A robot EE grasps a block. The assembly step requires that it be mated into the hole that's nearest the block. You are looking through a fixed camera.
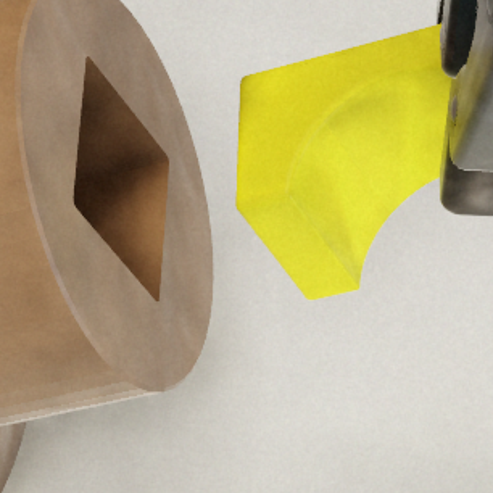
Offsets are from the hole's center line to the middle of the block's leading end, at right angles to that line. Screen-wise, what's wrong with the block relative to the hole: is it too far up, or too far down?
It's too far down on the screen.
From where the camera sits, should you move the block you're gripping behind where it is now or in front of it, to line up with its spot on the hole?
In front
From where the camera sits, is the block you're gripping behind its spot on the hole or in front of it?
Behind
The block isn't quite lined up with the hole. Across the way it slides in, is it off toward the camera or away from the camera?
away
